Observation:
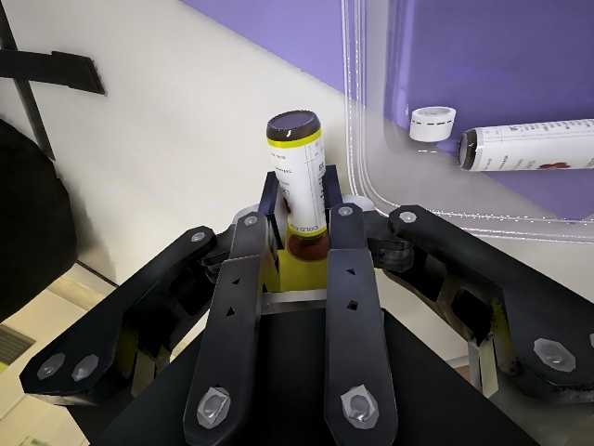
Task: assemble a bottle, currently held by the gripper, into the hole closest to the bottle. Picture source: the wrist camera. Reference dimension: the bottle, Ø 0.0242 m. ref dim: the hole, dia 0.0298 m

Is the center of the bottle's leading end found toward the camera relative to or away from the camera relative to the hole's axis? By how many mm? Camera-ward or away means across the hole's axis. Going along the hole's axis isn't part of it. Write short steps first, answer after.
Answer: Leading end at [311, 234], hole at [312, 242]
Gap along the axis ≈ 3.2 mm
Pushed straight in, it lands at [312, 238]
Its miss has a component of 4.3 px away from the camera
Scale that way ≈ 1.08 px/mm
Offset = 4.3 / 1.08 = 4.0 mm
Answer: away, 4.0 mm
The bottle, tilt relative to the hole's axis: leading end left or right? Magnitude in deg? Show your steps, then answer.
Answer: Leading end at [311, 234]
50 mm back along its center line: [299, 161]
If it were straight, that would be at [301, 156]
The difference has a component of 2.8 px left
At about 2.08 px/mm, that's 2.8 / 2.08 = 1.3 mm
Its back end leans asin(1.3 / 50) = 1° that way, so its leading end points right
Answer: right, 1 degree
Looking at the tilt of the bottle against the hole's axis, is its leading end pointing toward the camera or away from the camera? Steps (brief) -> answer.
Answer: If it were straight, the bottle would be seen about 50° from end-on
It's seen about 44° from end-on
Its back end leans 50 - 44 = 6° toward the camera, so its leading end points away from the camera
Answer: away
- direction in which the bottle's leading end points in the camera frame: [0.16, 0.72, 0.68]
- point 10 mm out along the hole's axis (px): [310, 229]
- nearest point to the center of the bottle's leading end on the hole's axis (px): [312, 238]
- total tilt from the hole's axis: 6 degrees
